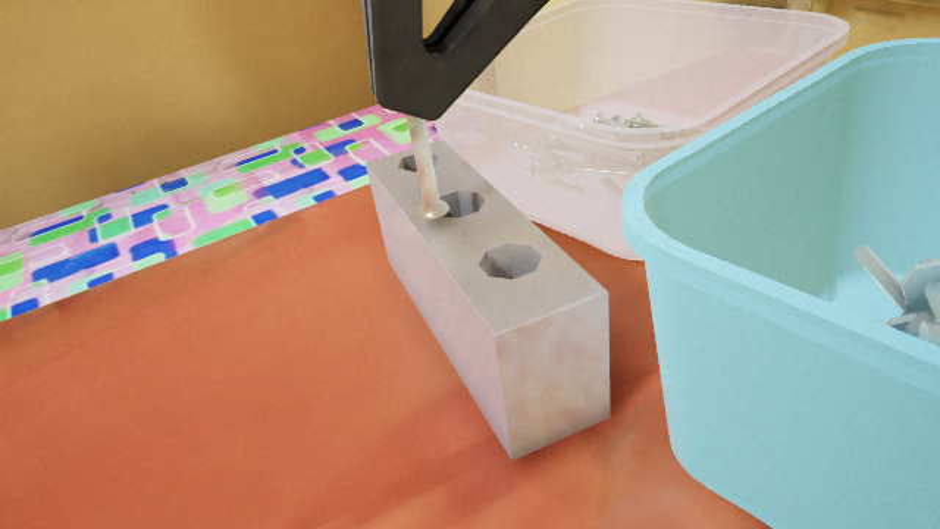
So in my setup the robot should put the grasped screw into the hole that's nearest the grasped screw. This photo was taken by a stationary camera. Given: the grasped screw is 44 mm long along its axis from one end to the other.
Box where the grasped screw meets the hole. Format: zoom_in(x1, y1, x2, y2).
zoom_in(340, 60, 580, 300)
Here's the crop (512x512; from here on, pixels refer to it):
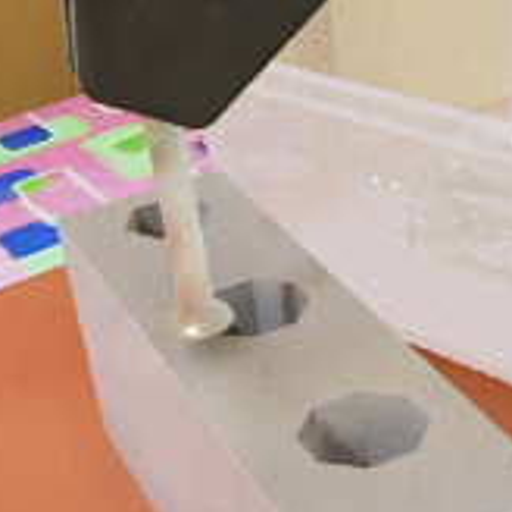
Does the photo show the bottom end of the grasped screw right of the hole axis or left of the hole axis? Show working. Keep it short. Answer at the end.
Leading end at [202, 329], hole at [252, 307]
Gap along the axis ≈ 2.0 mm
Pushed straight in, it lands at [204, 343]
Its miss has a component of 52.6 px left
Scale that way ≈ 8.33 px/mm
Offset = 52.6 / 8.33 = 6.3 mm
So: Left
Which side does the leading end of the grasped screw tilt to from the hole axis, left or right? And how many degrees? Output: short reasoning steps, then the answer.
Leading end at [202, 329]
20 mm back along its center line: [171, 170]
If it were straight, that would be at [172, 170]
The difference has a component of 1.5 px left
At about 9.15 px/mm, that's 1.5 / 9.15 = 0.2 mm
Its upper end leans asin(0.2 / 20) = 1° that way, so its leading end points right
So: Right, 1°
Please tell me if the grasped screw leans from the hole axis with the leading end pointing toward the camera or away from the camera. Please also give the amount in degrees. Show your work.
If it were straight, the grasped screw would be seen about 61° from end-on
It's seen about 61° from end-on
Its upper end leans 61 - 61 = 0°
So: 0°
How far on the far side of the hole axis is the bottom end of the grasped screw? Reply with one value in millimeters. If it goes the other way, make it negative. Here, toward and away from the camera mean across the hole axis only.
-6.7
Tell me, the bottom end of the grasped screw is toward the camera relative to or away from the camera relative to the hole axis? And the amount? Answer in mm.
Toward, 6.7 mm
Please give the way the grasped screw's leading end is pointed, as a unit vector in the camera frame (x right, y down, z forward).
[0.14, 0.82, 0.56]
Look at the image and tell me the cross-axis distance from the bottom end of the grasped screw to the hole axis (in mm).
9.2 mm
